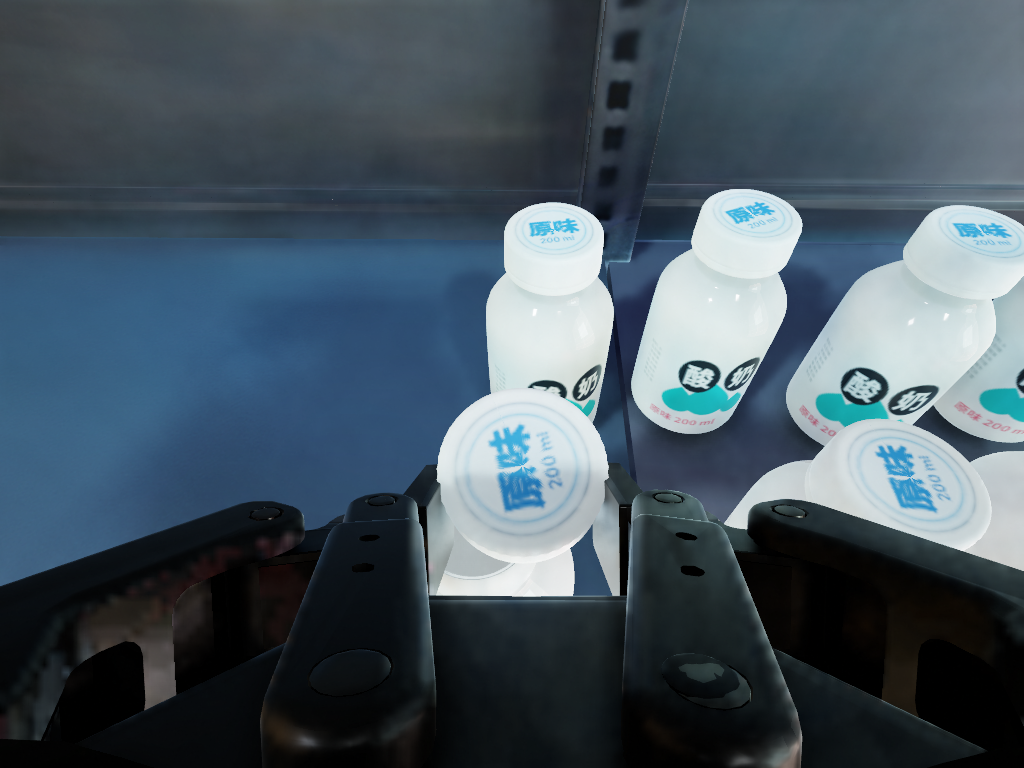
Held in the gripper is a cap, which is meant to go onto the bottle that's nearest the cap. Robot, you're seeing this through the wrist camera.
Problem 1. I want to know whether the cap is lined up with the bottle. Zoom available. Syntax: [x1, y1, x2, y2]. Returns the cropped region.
[330, 330, 670, 670]
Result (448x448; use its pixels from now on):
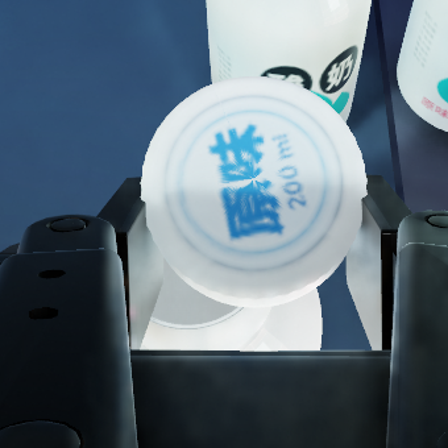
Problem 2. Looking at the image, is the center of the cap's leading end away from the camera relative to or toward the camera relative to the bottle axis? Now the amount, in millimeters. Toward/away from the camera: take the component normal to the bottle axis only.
Away, 5.3 mm
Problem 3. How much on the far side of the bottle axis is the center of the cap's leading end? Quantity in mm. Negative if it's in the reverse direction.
5.3
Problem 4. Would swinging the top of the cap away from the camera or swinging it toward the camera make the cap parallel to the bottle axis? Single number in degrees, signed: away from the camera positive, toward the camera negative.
15
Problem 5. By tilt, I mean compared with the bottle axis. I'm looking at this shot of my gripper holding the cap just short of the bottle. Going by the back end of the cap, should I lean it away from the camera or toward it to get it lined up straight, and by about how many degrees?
Away from the camera, 15°
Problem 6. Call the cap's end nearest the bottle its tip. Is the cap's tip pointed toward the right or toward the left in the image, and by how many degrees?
Toward the right, 2°
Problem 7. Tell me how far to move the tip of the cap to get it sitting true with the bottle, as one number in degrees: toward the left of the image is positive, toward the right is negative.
2°
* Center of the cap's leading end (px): [253, 199]
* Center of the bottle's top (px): [190, 248]
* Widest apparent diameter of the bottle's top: 170 px
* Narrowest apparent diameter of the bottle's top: 156 px
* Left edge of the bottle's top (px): [105, 255]
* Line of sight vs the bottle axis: 24 degrees
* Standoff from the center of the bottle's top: 8.5 mm
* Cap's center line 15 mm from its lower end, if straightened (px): [254, 160]
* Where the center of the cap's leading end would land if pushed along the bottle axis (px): [253, 218]
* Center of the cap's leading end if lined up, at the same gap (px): [187, 230]
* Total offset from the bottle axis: 14.0 mm
